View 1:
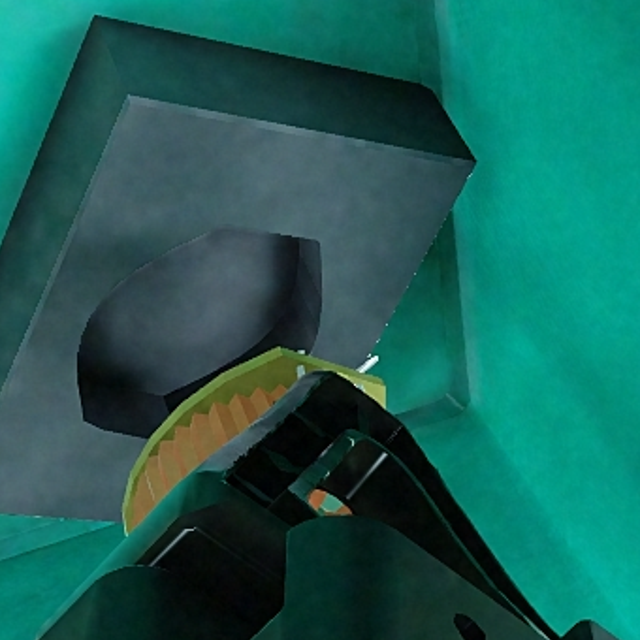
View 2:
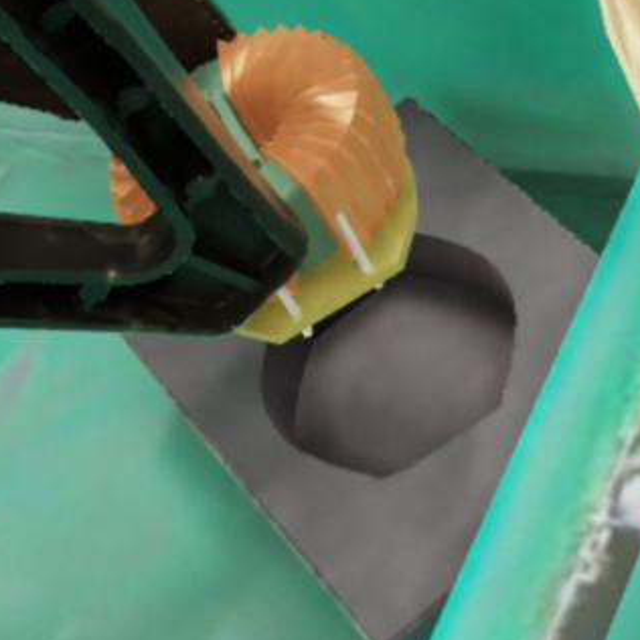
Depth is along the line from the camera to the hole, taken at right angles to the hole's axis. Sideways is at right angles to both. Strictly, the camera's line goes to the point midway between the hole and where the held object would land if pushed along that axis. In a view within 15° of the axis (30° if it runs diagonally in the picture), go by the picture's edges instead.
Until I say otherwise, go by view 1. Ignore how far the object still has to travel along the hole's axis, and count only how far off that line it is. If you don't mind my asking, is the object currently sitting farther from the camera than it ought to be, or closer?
closer
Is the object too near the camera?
Yes
